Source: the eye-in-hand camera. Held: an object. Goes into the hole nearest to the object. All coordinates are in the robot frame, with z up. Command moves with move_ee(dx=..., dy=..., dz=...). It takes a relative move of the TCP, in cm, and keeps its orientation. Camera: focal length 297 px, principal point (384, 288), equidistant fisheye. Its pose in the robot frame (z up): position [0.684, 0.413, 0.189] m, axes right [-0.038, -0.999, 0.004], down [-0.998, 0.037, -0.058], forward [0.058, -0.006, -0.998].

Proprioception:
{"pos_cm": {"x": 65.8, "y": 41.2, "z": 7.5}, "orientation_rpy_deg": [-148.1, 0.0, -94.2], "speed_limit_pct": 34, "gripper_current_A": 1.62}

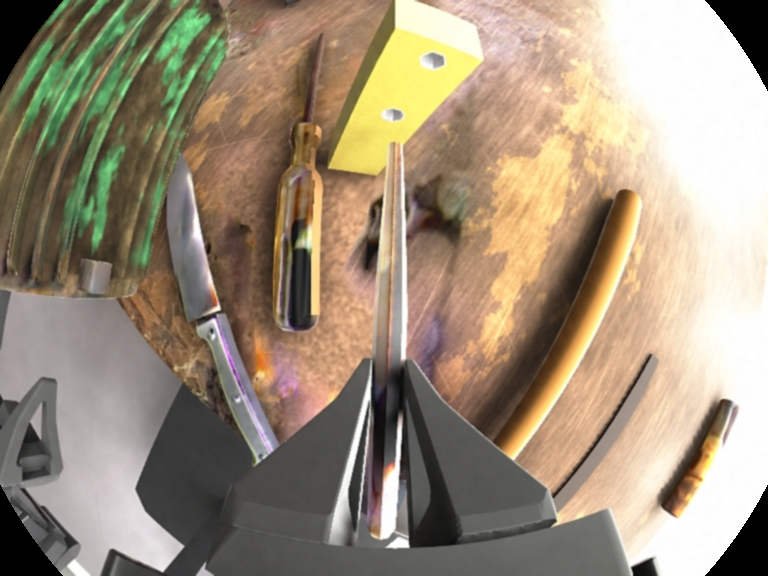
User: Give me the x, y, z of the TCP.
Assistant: {"x": 65.8, "y": 41.2, "z": 7.5}
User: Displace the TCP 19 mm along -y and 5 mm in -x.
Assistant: move_ee(dx=-0.5, dy=-1.9, dz=0.0)
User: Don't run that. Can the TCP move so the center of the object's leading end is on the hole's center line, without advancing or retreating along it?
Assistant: move_ee(dx=0.0, dy=0.1, dz=-0.3)
